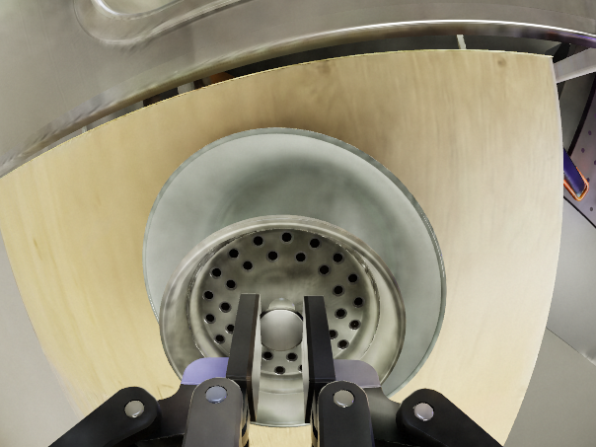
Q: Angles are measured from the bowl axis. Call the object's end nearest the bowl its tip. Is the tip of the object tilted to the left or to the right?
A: The tip is tilted to the left.
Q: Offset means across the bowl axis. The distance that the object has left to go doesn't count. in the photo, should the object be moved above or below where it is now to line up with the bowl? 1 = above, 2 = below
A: 2
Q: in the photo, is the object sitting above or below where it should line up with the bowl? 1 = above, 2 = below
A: 1
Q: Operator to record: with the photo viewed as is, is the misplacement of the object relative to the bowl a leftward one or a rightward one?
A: Rightward
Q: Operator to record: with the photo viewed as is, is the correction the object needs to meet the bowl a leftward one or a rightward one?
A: Leftward
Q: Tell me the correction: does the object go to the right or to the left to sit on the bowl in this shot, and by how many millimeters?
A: To the left, 16 millimeters
